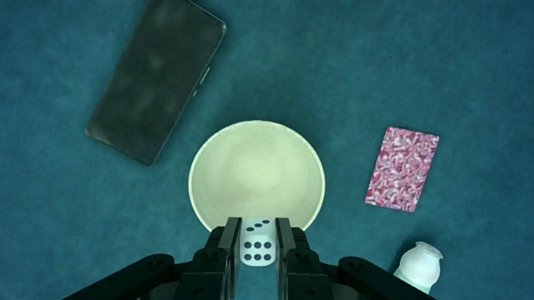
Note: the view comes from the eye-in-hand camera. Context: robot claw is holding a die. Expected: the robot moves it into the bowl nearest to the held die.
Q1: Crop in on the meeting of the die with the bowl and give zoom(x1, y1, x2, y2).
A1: zoom(120, 20, 400, 300)
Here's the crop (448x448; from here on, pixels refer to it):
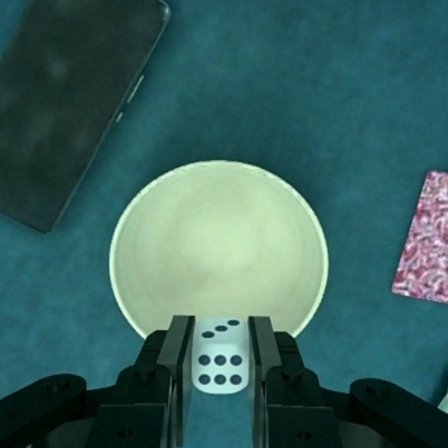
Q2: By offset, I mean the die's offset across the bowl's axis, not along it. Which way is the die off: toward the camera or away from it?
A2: Toward the camera, 12 mm.
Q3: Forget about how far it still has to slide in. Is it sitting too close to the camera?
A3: Yes
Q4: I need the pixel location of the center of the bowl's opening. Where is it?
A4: (219, 269)
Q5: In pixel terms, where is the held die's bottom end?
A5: (221, 338)
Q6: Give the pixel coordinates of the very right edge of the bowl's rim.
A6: (323, 271)
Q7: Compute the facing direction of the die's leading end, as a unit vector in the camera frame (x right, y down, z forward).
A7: [-0.03, -0.26, 0.97]
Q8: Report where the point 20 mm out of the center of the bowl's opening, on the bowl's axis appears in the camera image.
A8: (218, 284)
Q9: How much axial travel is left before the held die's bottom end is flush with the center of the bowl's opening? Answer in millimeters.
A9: 95 mm
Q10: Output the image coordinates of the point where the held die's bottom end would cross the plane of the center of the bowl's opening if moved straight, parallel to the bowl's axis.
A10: (222, 247)
